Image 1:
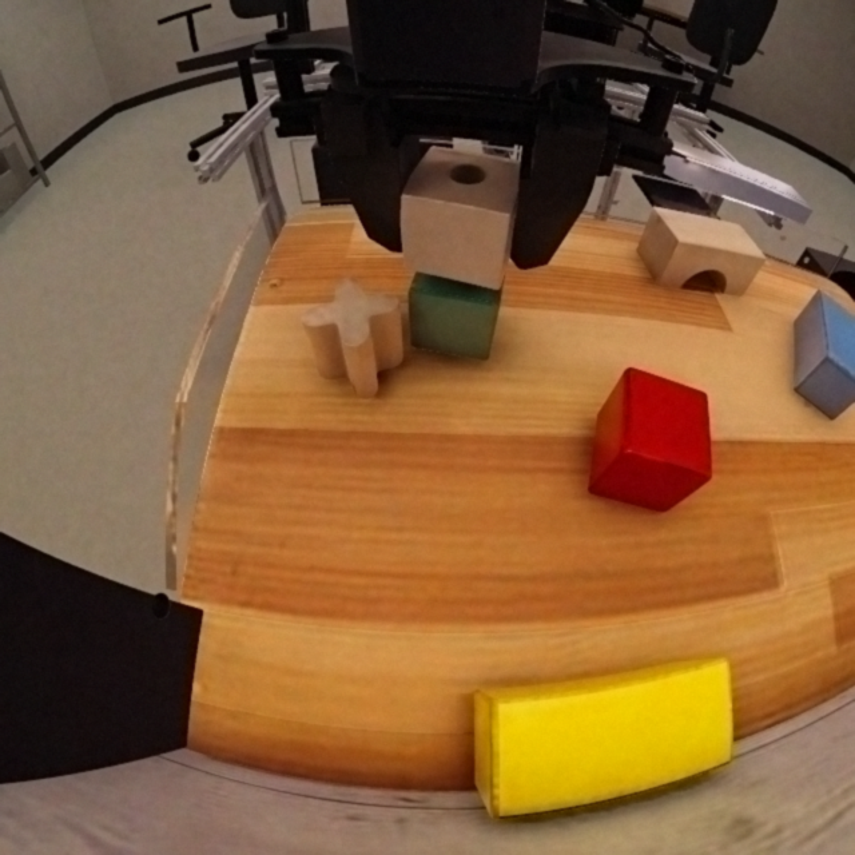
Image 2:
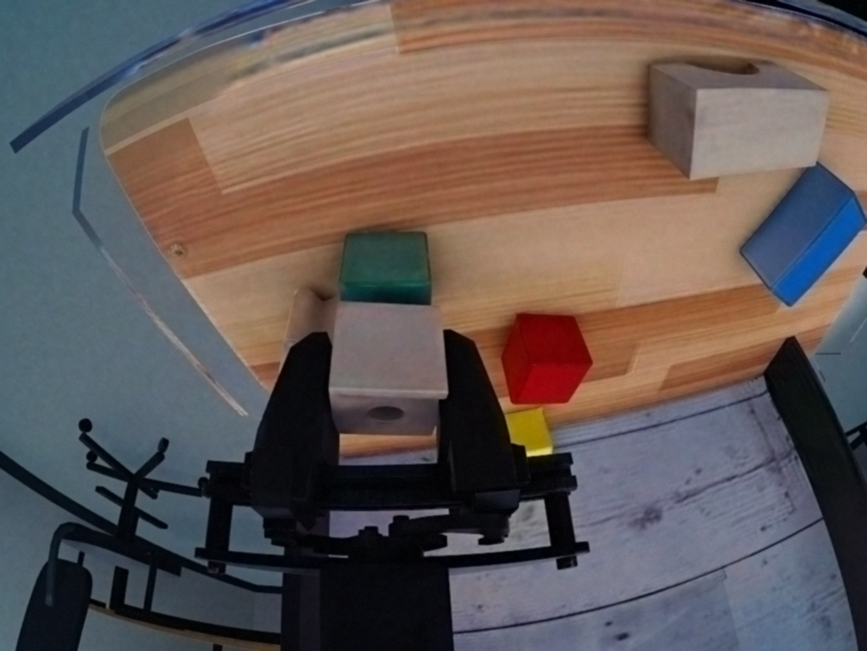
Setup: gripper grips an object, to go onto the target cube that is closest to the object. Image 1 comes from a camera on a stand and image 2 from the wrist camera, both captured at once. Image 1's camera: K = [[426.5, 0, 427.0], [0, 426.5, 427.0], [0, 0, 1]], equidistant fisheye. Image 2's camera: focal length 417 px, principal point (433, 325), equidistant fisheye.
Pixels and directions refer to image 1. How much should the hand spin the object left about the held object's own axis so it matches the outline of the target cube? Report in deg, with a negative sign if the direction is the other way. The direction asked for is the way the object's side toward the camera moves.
-6
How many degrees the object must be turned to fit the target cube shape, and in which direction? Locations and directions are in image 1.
6° counterclockwise
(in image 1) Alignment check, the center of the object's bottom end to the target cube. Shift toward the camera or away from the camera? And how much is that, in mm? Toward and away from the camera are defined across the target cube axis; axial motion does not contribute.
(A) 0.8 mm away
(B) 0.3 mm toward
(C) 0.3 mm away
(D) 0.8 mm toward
D
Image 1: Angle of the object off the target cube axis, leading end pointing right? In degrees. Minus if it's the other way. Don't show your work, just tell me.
1
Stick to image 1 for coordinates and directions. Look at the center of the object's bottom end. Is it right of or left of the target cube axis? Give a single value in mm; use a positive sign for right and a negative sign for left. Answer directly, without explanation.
0.2
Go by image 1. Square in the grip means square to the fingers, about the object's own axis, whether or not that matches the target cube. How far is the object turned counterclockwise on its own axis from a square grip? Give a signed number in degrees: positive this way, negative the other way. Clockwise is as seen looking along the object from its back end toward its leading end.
-7
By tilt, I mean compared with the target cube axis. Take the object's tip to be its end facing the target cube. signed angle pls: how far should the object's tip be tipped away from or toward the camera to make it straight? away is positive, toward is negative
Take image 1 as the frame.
-6°
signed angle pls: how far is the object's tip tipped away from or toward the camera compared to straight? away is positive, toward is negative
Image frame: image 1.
+6°
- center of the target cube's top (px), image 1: (461, 268)
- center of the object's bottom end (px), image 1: (463, 250)
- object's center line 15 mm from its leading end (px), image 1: (464, 213)
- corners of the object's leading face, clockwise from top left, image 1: (432, 215), (517, 233), (499, 292), (403, 270)
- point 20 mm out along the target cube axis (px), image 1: (465, 218)
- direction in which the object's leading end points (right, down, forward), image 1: [0.03, 0.41, 0.91]
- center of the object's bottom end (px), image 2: (386, 331)
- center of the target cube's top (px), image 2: (386, 317)
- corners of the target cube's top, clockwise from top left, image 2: (337, 284), (432, 282), (428, 345), (347, 347)
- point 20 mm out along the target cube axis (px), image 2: (386, 366)
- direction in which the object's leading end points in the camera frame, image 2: [-0.05, -0.80, 0.60]
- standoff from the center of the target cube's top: 7.1 mm
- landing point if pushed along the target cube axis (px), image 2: (386, 315)
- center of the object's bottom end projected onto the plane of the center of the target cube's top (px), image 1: (461, 266)
